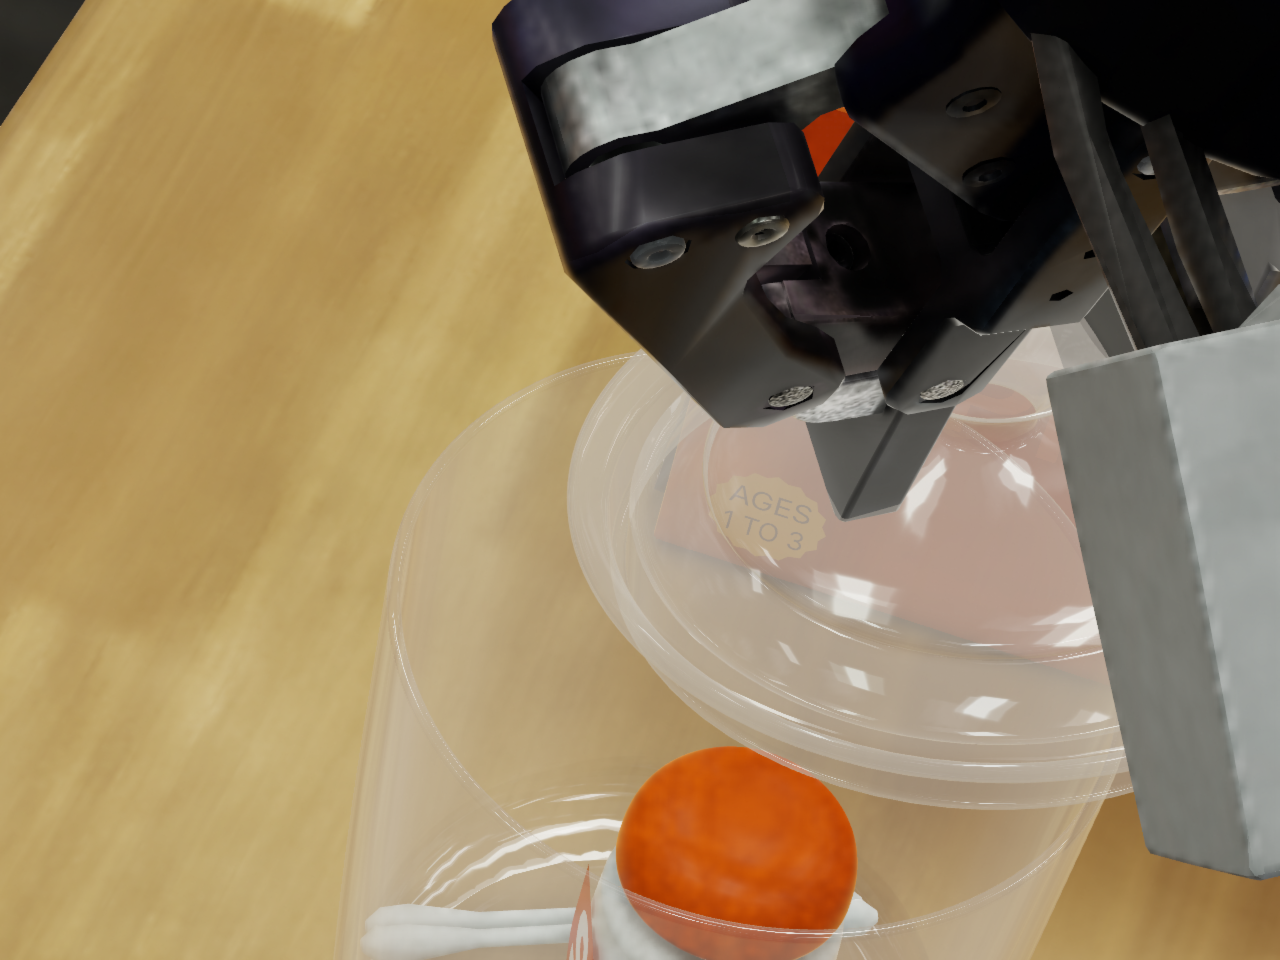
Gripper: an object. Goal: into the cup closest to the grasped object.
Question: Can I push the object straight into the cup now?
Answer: No. Swing the object's tail end 10.9° right and 7.3° towards the camera, pivoting on its leading end. Move the object 21 mm left and 6 mm towards the camera. Then slide it straight in.
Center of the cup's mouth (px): (763, 627)
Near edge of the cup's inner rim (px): (666, 905)
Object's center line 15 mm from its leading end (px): (977, 466)
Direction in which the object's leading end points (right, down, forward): [-0.02, 0.78, 0.63]
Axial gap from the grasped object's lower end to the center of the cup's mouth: 15 mm
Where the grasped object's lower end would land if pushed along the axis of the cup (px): (941, 644)
